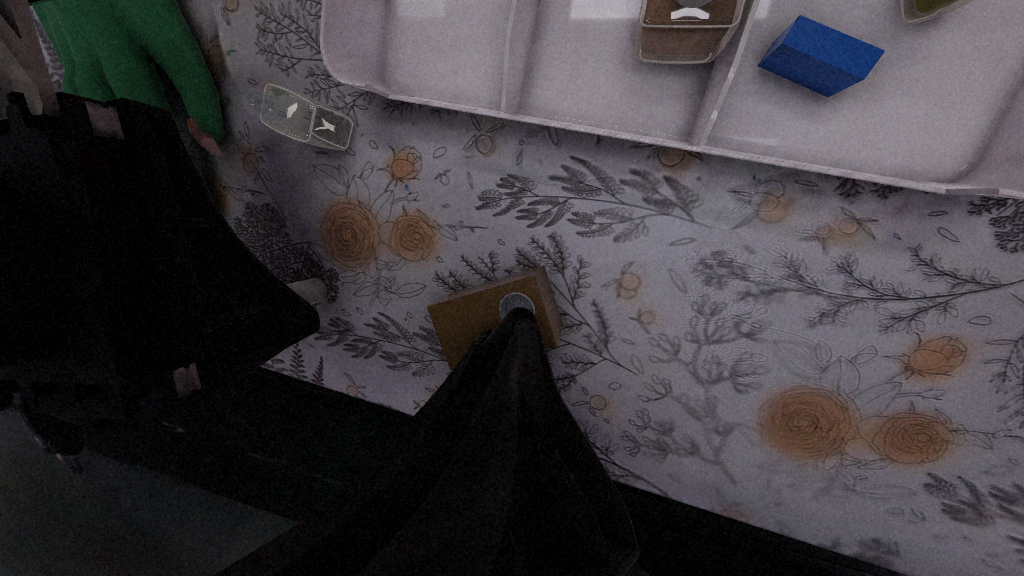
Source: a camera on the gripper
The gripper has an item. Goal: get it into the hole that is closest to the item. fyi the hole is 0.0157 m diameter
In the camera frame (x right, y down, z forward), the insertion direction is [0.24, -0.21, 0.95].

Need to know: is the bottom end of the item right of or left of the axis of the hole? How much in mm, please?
2.4 mm right

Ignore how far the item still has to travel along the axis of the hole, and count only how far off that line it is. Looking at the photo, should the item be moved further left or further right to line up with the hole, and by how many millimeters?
Further left, 2.4 mm

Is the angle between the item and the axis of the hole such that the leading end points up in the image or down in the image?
Up

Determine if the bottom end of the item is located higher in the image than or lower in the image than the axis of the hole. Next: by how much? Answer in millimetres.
5.2 mm lower

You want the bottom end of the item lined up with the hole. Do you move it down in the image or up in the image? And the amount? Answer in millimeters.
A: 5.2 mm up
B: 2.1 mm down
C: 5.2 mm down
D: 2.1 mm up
A

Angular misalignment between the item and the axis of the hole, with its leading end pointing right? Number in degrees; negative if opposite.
3

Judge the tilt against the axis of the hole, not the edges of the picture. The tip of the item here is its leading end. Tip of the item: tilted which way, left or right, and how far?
3° to the right

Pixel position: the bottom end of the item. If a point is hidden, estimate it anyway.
(521, 322)

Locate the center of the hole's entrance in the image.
(516, 310)

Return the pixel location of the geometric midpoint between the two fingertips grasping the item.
(497, 323)

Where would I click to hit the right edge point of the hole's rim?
(533, 311)

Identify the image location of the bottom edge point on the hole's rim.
(516, 326)

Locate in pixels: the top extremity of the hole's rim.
(516, 293)

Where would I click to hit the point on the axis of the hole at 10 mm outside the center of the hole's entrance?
(511, 316)

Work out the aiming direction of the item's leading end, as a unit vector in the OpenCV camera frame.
[0.30, -0.31, 0.90]

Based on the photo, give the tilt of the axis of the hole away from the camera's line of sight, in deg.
21

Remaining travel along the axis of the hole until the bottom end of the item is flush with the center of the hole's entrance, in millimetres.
0.9 mm

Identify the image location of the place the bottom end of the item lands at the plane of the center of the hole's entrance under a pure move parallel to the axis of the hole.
(521, 321)

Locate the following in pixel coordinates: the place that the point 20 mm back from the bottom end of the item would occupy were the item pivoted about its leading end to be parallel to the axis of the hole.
(510, 337)

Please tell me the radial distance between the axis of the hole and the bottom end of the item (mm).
5.7
